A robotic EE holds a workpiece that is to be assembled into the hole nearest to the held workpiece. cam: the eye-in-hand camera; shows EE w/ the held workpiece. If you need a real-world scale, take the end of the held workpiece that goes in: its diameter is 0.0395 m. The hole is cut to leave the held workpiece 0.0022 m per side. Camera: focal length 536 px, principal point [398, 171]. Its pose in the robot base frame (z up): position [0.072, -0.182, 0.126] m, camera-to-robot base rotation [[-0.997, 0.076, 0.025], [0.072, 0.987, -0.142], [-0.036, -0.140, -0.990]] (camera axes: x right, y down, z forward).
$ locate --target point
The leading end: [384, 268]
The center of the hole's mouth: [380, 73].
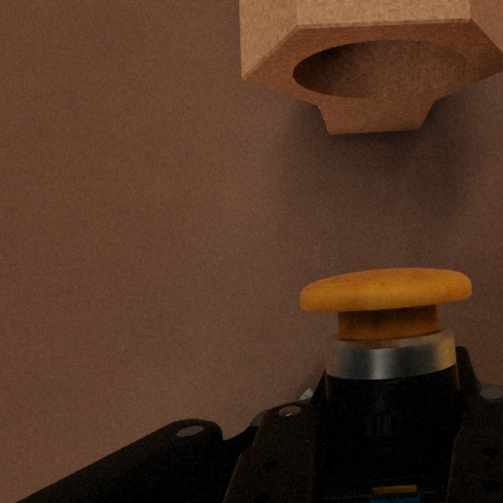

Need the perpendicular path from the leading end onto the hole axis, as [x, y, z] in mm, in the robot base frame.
[-2.0, 0.0, -5.0]
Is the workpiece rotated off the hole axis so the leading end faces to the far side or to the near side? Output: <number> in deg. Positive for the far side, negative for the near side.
+1
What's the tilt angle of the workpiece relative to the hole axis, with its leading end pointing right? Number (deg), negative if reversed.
0
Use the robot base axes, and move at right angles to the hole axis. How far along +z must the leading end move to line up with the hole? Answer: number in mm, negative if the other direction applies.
-5.0
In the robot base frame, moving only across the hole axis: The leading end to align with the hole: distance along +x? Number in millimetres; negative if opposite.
-2.0
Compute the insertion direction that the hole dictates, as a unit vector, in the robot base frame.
[0.00, -1.00, 0.00]
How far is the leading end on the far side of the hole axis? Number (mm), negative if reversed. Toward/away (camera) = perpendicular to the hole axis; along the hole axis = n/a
-4.9
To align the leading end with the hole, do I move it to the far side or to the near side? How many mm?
Far side, 4.9 mm
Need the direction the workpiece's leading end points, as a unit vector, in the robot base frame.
[0.00, -1.00, -0.02]
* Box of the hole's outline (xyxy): [293, 39, 466, 98]
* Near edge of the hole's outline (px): [379, 40]
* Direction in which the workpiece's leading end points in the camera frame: [-0.07, -0.98, 0.16]
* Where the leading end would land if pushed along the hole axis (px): [371, 67]
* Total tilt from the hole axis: 1°
